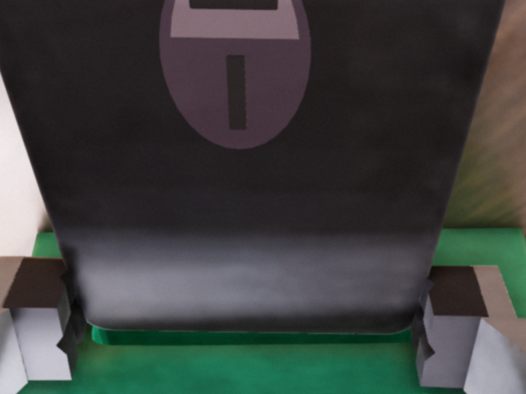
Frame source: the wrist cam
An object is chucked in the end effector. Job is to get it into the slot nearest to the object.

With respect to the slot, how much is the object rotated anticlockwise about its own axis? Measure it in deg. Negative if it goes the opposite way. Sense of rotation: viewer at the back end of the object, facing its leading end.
-1
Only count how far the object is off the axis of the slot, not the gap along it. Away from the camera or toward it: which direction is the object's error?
Toward the camera.
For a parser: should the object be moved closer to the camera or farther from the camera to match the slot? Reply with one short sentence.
It should be moved farther from the camera.
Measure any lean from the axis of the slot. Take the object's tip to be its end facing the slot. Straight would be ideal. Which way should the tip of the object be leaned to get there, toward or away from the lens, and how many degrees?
Toward the lens, 3°
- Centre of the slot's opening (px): (261, 325)
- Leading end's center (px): (250, 327)
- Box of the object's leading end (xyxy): [96, 317, 403, 337]
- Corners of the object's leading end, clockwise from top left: (99, 317), (401, 321), (403, 337), (96, 333)
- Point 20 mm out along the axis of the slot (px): (259, 264)
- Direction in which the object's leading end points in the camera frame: [-0.01, 0.58, 0.82]
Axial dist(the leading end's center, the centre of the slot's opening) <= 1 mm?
No
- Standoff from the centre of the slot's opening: 5 mm
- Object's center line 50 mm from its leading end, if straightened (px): (241, 137)
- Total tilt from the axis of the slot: 4°
